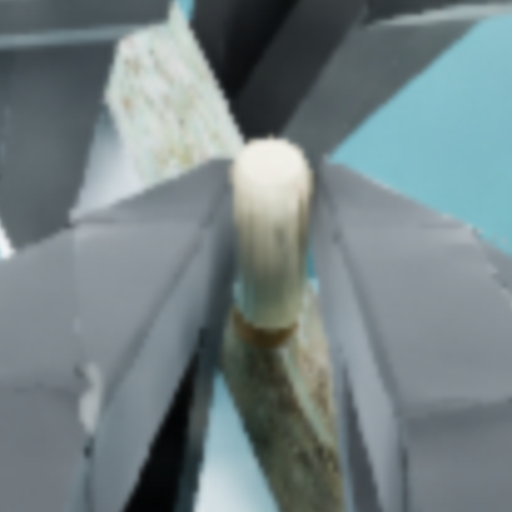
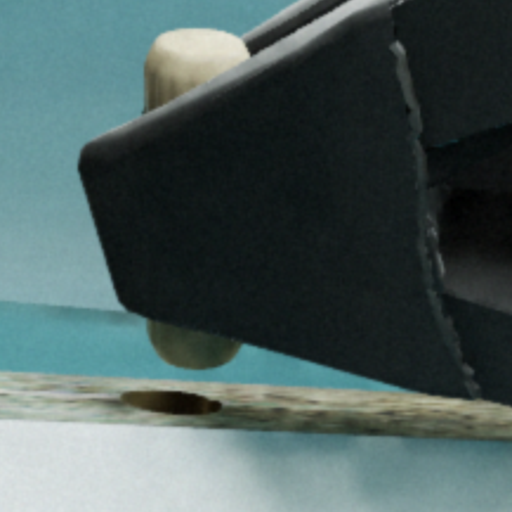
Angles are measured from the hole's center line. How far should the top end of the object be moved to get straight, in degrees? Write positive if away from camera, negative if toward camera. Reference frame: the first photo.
+7°
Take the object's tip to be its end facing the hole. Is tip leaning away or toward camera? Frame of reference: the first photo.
away
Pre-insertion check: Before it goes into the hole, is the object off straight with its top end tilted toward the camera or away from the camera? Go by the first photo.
Its top end is tilted 7° toward the camera.
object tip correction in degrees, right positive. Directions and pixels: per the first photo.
-14
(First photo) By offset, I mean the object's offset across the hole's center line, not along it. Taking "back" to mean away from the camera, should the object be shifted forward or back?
back
